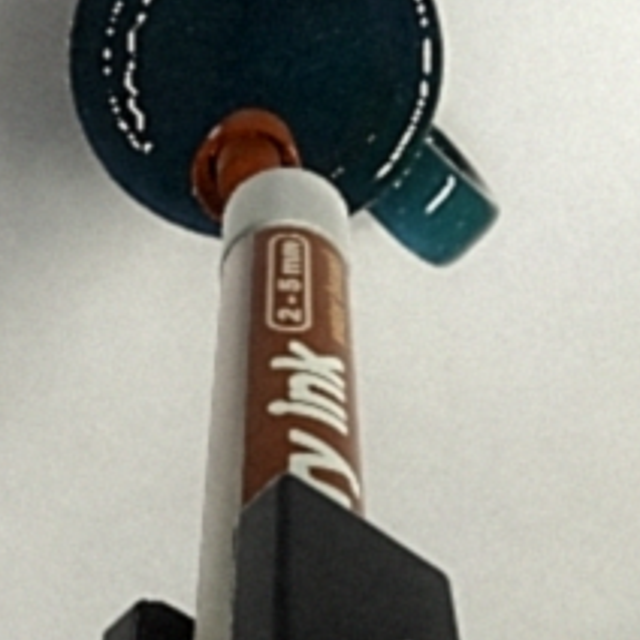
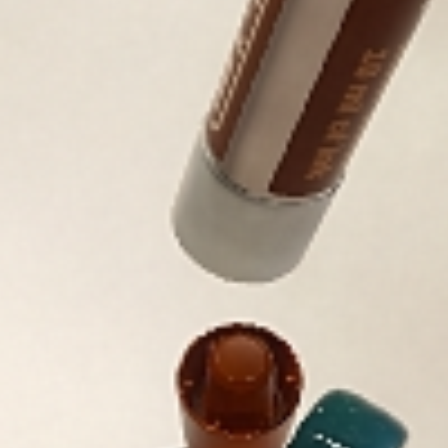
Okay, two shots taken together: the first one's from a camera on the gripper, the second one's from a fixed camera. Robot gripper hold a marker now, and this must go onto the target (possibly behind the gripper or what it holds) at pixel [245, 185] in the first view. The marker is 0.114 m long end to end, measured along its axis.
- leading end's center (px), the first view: [285, 221]
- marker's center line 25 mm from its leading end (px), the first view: [285, 313]
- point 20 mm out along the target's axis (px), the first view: [239, 218]
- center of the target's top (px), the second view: [241, 358]
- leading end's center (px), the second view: [239, 226]
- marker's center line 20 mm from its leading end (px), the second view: [284, 122]
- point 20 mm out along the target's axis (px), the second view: [248, 280]
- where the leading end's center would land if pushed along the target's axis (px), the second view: [233, 316]
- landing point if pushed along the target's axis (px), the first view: [287, 185]
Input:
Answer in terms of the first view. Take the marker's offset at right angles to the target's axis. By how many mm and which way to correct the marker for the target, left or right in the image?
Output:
6.8 mm left
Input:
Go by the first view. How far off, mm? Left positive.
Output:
-6.8 mm
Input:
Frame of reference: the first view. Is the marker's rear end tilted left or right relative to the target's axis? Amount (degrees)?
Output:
0°
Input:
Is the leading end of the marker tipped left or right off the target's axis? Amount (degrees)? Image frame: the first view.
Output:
0°
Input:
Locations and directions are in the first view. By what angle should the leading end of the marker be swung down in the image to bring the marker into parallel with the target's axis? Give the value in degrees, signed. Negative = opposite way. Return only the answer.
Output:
13
